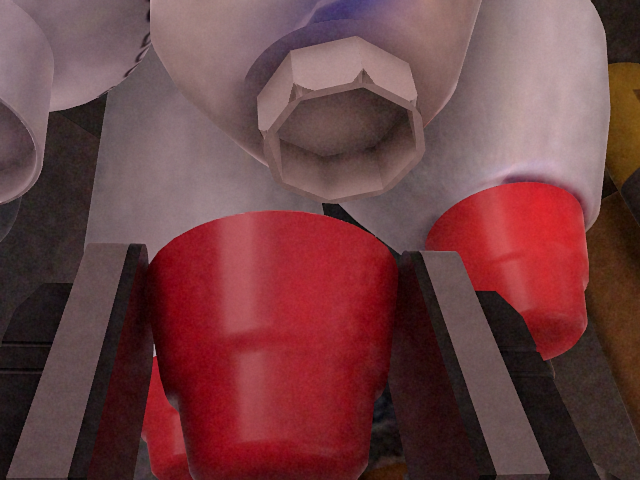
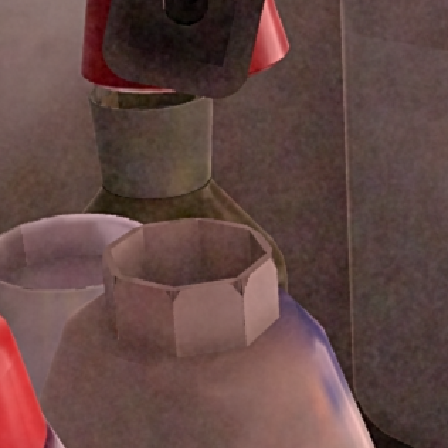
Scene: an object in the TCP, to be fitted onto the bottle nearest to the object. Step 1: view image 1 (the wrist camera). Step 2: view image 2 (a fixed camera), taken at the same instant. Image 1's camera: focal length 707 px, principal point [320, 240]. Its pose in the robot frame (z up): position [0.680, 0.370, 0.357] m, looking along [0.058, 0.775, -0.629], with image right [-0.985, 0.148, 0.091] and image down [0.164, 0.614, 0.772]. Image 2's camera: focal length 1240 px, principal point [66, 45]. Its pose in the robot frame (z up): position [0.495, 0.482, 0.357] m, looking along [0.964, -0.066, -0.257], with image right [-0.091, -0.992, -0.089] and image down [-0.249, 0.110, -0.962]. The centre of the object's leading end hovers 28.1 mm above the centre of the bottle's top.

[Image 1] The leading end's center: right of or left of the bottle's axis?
Left
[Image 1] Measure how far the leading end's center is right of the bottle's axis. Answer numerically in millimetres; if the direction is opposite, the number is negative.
-13.3
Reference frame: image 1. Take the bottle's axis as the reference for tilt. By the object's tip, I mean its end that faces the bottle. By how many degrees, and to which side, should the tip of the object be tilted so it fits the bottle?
2° to the left
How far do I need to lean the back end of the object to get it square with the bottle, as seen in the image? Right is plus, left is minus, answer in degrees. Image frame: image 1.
2°
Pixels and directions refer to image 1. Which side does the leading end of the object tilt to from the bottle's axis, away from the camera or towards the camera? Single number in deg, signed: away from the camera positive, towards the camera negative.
-3
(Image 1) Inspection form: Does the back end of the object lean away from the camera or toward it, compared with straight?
The back end leans 3° away from the camera.
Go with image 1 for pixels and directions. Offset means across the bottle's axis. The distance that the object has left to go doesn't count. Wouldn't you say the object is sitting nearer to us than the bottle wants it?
Yes
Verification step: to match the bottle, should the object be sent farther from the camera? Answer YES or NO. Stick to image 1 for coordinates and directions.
YES
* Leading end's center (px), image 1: [273, 283]
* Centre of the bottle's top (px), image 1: [345, 148]
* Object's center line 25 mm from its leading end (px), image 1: [279, 460]
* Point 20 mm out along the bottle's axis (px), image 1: [360, 240]
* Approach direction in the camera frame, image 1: [-0.09, -0.77, 0.63]
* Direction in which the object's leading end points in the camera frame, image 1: [-0.07, -0.81, 0.59]
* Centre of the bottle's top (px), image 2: [186, 251]
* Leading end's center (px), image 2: [184, 63]
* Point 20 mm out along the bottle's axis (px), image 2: [178, 136]
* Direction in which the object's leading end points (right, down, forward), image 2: [0.14, 0.96, 0.23]
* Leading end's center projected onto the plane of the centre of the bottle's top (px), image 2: [195, 218]
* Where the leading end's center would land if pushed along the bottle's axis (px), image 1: [264, 145]
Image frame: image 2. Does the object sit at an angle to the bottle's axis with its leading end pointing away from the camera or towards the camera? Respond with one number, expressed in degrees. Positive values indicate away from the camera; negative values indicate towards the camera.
-1
